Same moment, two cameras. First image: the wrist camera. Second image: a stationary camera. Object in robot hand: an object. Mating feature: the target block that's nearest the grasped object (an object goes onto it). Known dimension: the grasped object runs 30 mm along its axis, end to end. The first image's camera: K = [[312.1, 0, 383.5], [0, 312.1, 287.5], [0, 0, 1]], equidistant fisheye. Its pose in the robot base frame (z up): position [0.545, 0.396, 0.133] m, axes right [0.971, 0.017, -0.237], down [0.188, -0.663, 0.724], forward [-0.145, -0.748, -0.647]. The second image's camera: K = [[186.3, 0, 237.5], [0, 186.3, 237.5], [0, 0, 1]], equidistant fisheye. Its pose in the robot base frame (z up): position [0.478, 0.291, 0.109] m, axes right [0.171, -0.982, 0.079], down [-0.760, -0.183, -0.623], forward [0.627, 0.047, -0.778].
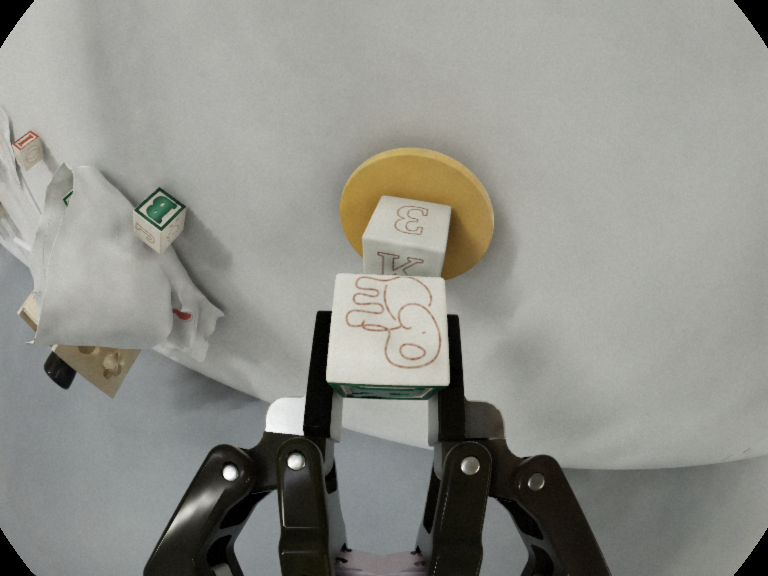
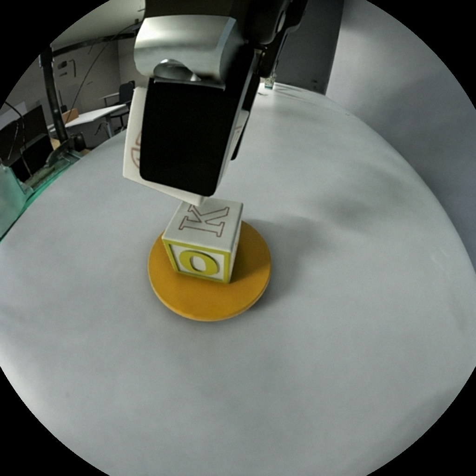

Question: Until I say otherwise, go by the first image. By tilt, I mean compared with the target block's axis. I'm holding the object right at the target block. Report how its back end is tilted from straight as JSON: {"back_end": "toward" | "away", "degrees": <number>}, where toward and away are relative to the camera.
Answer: {"back_end": "away", "degrees": 13}
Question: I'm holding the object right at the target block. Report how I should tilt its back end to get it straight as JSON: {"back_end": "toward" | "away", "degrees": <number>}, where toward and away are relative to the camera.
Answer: {"back_end": "toward", "degrees": 13}
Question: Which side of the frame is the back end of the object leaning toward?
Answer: Right
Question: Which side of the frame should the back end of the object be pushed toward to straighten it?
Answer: Left
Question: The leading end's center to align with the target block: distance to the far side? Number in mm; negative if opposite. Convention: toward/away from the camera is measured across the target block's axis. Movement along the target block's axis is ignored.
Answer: 9.7
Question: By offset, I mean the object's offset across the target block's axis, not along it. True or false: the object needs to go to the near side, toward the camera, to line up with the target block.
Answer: False
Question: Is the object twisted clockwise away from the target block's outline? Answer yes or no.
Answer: Yes
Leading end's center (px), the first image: (388, 296)
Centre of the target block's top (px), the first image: (400, 273)
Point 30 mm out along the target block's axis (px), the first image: (381, 338)
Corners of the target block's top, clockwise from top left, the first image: (360, 236), (446, 251), (434, 305), (363, 292)
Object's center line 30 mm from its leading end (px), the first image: (385, 392)
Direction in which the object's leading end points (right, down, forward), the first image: [0.03, -0.89, 0.46]
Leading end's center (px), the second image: (177, 176)
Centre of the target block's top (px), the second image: (205, 217)
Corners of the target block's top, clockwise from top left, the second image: (185, 192), (244, 201), (232, 252), (159, 237)
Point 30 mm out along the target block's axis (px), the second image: (201, 155)
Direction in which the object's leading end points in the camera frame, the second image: [-0.35, 0.70, 0.62]
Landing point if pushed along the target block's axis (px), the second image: (184, 214)
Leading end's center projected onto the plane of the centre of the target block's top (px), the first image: (401, 254)
